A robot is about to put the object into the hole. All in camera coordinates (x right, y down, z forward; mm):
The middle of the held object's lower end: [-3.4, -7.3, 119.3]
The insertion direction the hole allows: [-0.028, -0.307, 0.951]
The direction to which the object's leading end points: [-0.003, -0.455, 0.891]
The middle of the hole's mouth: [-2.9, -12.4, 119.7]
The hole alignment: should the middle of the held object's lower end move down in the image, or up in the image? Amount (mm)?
Up, 4.7 mm
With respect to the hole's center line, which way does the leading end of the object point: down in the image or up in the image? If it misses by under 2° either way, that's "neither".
Up
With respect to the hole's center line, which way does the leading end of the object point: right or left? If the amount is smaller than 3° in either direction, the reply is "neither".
neither
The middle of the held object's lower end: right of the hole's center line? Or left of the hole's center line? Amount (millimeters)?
Left, 0.5 mm
